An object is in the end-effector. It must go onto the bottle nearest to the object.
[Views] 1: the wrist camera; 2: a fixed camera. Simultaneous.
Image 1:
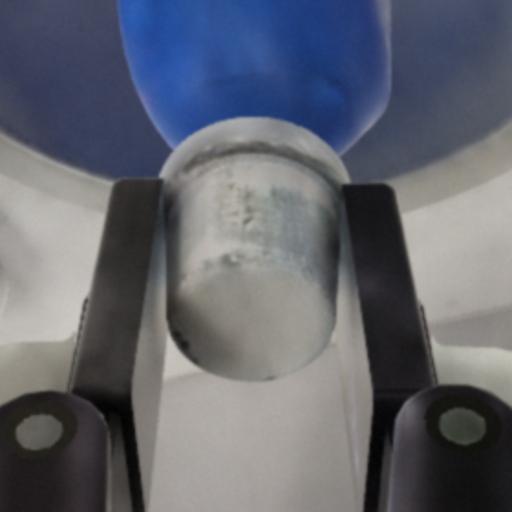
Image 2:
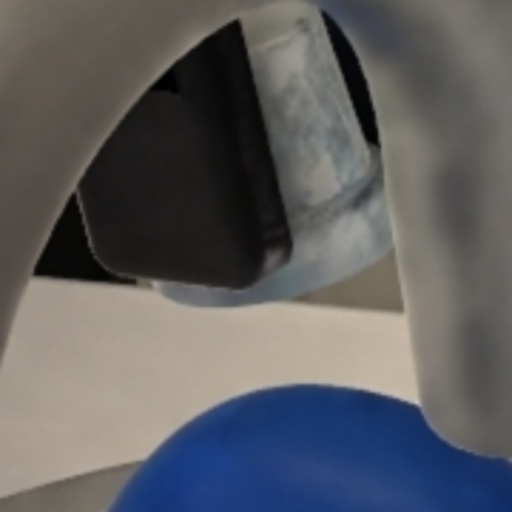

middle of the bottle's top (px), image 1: [250, 121]
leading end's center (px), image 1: [253, 199]
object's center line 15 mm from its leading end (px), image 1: [252, 272]
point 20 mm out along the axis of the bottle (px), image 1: [247, 229]
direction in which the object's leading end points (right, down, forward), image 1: [0.03, -0.60, 0.80]
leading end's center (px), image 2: [280, 254]
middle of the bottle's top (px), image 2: [308, 416]
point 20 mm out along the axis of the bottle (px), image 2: [294, 242]
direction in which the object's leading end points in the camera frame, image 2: [0.21, 0.91, 0.35]
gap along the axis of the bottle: 17.3 mm
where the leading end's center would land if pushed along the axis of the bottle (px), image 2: [292, 405]
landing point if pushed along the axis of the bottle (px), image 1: [256, 107]
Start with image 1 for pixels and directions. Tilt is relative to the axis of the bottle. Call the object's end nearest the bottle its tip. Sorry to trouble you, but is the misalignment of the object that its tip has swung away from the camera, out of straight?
Yes
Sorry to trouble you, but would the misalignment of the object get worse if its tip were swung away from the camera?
Yes
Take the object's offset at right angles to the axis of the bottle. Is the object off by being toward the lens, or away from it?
Toward the lens, 2.8 mm.
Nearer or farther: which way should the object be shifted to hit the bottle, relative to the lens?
Farther
